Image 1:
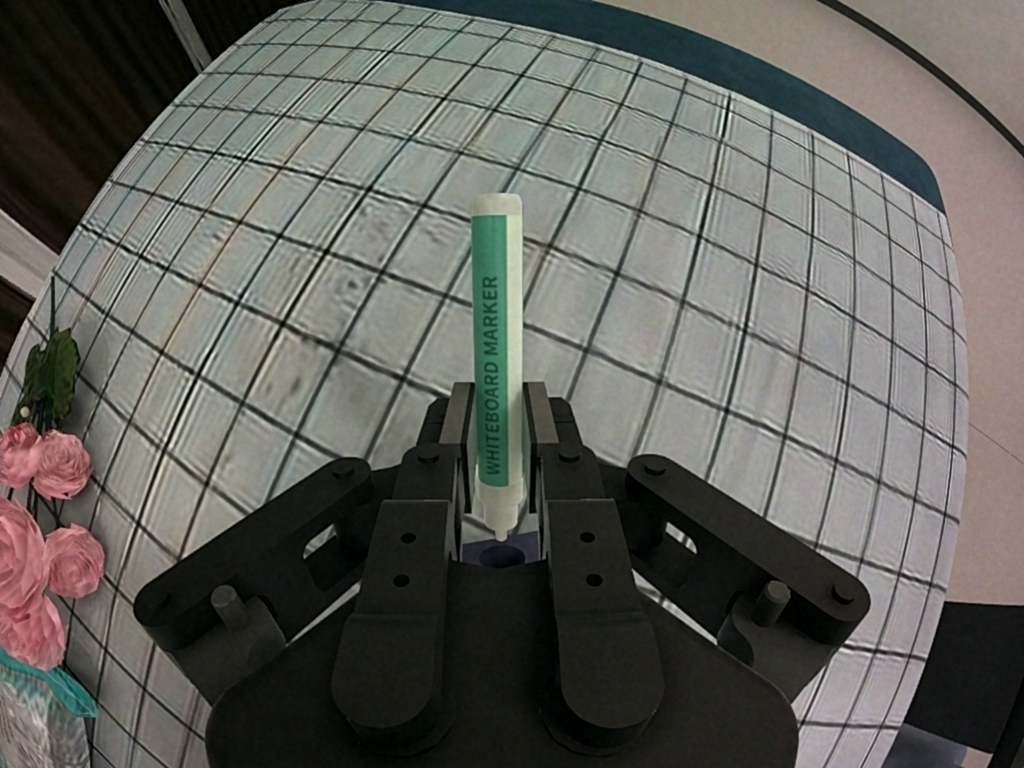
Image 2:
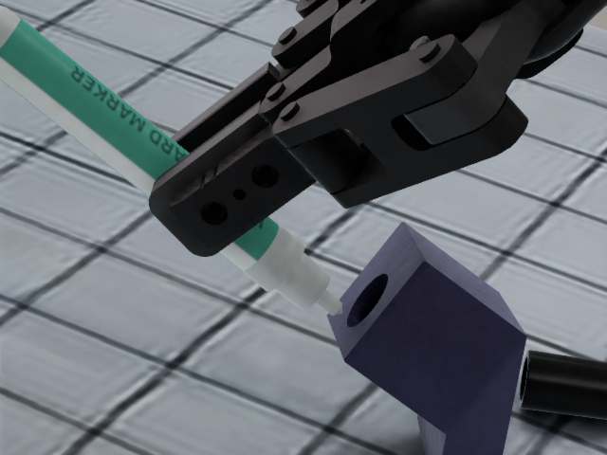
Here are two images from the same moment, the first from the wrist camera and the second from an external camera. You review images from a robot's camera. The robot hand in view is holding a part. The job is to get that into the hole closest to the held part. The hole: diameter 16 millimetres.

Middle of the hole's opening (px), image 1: x=502, y=558
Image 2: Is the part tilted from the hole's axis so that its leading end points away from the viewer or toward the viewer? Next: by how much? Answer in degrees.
1° away
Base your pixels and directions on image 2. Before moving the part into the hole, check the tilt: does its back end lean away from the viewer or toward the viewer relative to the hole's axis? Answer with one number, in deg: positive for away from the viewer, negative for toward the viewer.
-1
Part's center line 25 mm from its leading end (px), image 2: x=266, y=253
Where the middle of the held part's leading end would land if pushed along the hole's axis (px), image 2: x=349, y=318
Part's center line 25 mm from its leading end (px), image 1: x=500, y=482
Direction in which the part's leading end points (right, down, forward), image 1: [0.00, 0.95, 0.31]
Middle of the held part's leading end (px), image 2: x=342, y=313
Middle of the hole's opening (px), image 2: x=367, y=300
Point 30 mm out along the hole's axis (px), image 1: x=500, y=482
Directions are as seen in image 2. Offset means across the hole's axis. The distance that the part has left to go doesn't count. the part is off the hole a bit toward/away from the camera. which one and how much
away, 3 mm
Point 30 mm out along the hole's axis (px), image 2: x=272, y=231
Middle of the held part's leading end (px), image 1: x=501, y=541
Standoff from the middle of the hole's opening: 2 mm
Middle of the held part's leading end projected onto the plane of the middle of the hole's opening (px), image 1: x=501, y=546
